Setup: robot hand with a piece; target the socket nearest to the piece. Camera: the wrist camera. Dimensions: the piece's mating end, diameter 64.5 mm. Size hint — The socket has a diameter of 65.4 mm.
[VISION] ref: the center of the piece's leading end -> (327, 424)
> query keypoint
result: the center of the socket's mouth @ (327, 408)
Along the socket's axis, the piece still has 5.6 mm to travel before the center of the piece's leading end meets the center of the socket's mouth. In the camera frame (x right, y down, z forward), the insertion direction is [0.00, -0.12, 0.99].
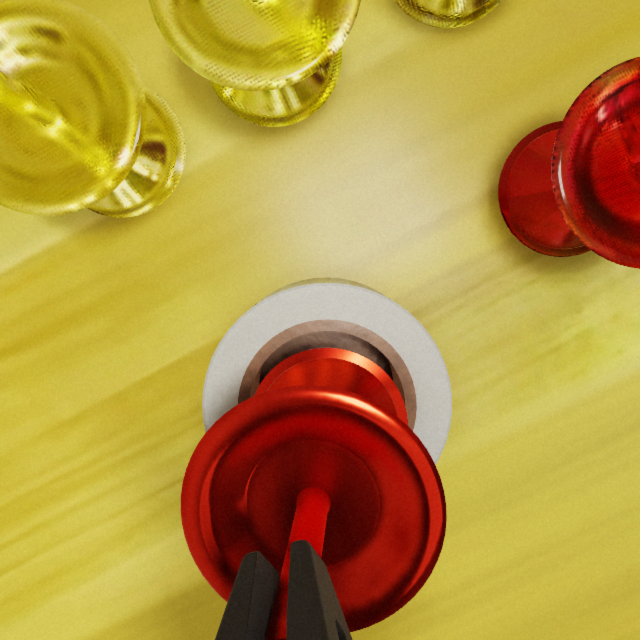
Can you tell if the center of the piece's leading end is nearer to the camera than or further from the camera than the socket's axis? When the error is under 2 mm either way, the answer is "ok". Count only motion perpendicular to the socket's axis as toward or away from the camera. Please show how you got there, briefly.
Leading end at (327, 424), socket at (327, 408)
Gap along the axis ≈ 5.6 mm
Pushed straight in, it lands at (327, 419)
Its miss has a component of 11.8 px further from the camera
Scale that way ≈ 2.31 px/mm
Offset = 11.8 / 2.31 = 5.1 mm
=> further

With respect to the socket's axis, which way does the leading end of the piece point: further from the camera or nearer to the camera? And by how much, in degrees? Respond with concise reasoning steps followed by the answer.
If it were straight, the piece would be seen about 18° from end-on
It's seen about 19° from end-on
Its back end leans 19 - 18 = 1° further from the camera, so its leading end points nearer to the camera
=> nearer, 1°

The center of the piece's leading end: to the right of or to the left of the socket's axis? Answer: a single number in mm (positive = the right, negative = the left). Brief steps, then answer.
Leading end at (327, 424), socket at (327, 408)
Gap along the axis ≈ 5.6 mm
Pushed straight in, it lands at (327, 419)
Its miss has a component of 0.1 px to the right
Scale that way ≈ 2.38 px/mm
Offset = 0.1 / 2.38 = 0.0 mm
=> 0.0

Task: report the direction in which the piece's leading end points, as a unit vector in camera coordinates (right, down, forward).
[0.08, -0.14, 0.99]

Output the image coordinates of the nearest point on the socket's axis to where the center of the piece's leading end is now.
(327, 412)
